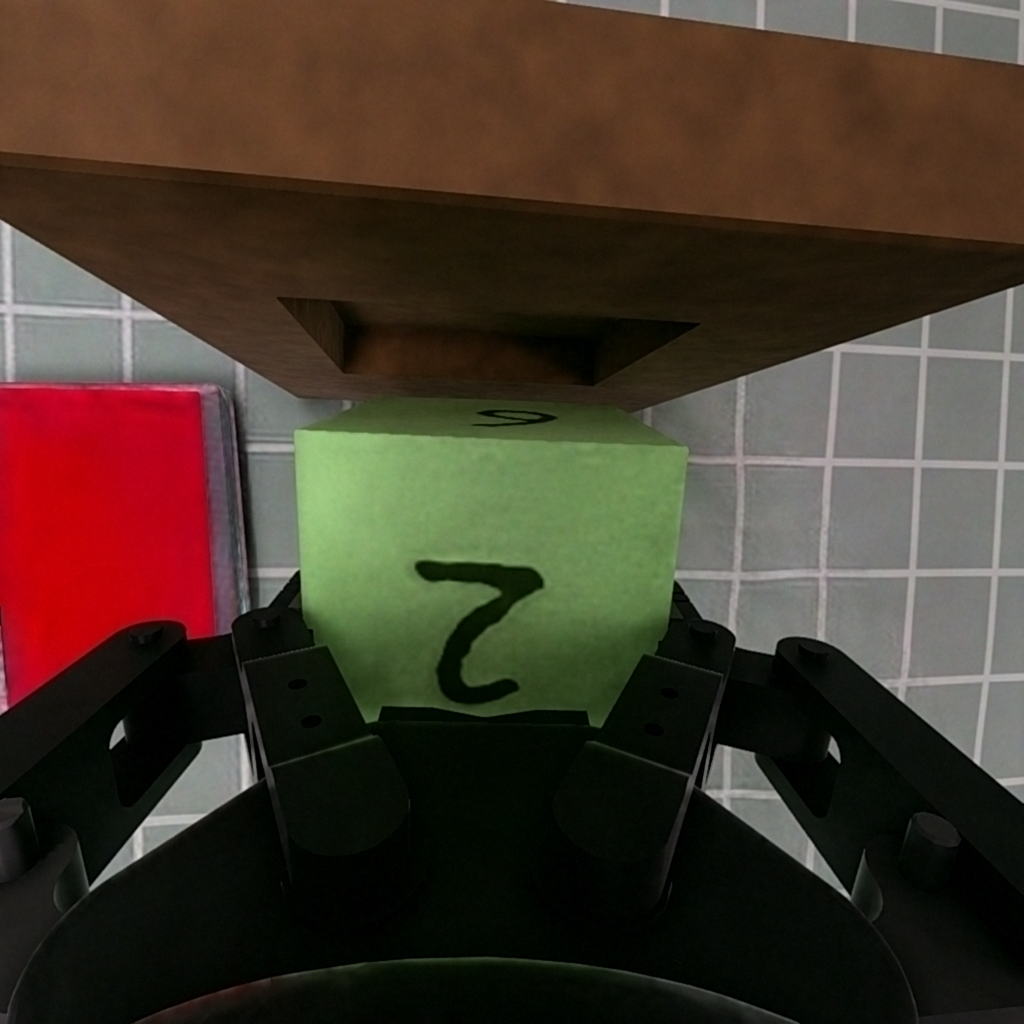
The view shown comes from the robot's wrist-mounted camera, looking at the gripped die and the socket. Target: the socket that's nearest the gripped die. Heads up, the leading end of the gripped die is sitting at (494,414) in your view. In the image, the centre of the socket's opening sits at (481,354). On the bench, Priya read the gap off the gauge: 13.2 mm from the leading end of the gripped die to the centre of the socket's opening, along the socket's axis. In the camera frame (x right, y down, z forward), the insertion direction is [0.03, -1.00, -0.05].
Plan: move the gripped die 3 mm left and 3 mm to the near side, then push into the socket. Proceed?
No. Swing the gripped die's rear end 13 degrees to the near side, pivoting on its leading end. Twist it 6 degrees clockwise, as seen from its rear end. Then make that move, and slide it straight in.
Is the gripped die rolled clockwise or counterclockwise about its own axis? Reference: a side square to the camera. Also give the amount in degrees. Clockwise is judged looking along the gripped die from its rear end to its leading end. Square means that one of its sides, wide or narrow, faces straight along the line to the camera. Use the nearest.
0 degrees
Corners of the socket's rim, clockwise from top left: (274,295), (702,323), (593,386), (341,373)
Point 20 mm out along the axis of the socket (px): (478,441)
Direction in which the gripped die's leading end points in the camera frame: [0.04, -0.96, -0.27]
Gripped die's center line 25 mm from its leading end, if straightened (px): (491,520)
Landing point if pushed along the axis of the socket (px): (495,357)
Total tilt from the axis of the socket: 13 degrees
